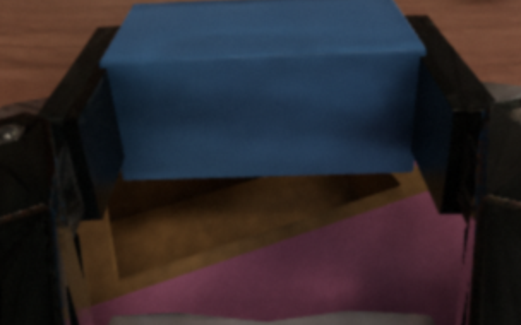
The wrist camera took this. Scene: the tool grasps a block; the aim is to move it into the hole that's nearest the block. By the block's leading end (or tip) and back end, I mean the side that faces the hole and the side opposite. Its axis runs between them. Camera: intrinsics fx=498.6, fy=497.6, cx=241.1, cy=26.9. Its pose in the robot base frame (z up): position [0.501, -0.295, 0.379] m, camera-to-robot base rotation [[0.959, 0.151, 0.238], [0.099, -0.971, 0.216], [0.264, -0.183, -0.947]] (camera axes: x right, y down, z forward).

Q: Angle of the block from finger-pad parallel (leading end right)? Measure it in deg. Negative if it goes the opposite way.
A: 0
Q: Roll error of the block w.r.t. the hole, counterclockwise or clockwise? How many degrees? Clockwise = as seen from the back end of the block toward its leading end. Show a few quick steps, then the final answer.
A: Across its leading end, its midline runs from [137, 138] to [396, 130]
Matched to the hole, that would run from [135, 170] to [376, 103]
So it's rolled about 22° clockwise
So: 22 deg clockwise
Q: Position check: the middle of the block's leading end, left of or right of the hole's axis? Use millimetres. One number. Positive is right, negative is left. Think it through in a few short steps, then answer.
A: Leading end at [265, 134], hole at [244, 177]
Gap along the axis ≈ 10.6 mm
Pushed straight in, it lands at [266, 170]
Its miss has a component of 22.7 px right
Scale that way ≈ 4.21 px/mm
Offset = 22.7 / 4.21 = 5.4 mm
So: 5.4
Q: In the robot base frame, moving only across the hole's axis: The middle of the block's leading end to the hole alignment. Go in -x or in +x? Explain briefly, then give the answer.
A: Move right ≈ -5.4 mm, along [0.95, 0.15, 0.28]
Move away from the camera ≈ -2.0 mm, along [0.14, 0.60, -0.79]
x: -5.4 × 0.95 + -2.0 × 0.14 = -5.4 mm
So: -x
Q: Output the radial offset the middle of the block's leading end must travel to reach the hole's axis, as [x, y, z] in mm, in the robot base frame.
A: [-5.4, -2.0, 0.1]
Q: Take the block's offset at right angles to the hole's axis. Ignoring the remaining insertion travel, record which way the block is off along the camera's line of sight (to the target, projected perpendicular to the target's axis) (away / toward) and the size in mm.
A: Away, 2.0 mm
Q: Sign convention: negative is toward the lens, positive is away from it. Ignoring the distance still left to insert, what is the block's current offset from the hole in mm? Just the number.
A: 2.0
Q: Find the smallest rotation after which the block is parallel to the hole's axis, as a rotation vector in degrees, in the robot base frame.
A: [0, 0, 0]
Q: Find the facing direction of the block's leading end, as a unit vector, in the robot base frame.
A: [0.29, -0.78, -0.55]
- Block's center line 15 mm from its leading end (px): [262, 78]
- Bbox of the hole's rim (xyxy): [98, 109, 402, 281]
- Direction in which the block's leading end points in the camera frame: [0.06, 0.90, 0.42]
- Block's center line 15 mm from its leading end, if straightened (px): [262, 78]
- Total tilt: 1 deg
